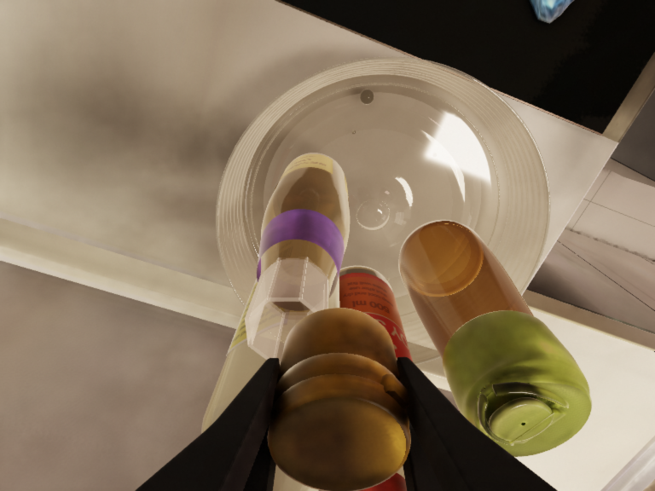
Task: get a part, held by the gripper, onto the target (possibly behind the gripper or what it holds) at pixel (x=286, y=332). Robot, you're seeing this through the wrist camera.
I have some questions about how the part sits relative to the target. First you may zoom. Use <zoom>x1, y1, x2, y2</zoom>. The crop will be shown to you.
<zoom>150, 161, 480, 491</zoom>
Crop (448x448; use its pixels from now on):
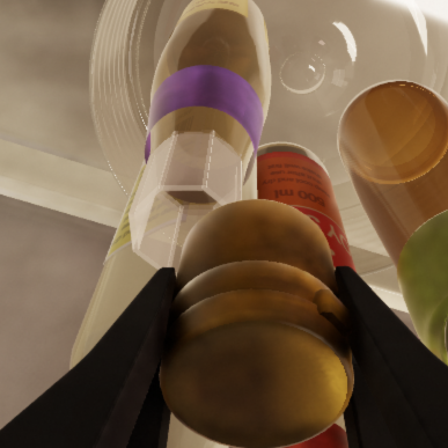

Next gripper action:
Shift the part 17.1 mm left. Then push it straight on.
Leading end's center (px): (256, 260)
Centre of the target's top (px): (185, 232)
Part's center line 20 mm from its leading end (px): (256, 329)
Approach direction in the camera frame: [0.02, -0.40, 0.92]
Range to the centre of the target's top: 12.9 cm
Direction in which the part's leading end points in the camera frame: [0.03, -0.41, 0.91]

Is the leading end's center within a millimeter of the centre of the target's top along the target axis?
No
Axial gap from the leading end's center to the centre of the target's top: 7.9 mm
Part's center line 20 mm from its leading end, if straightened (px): (257, 328)
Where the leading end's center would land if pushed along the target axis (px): (255, 238)
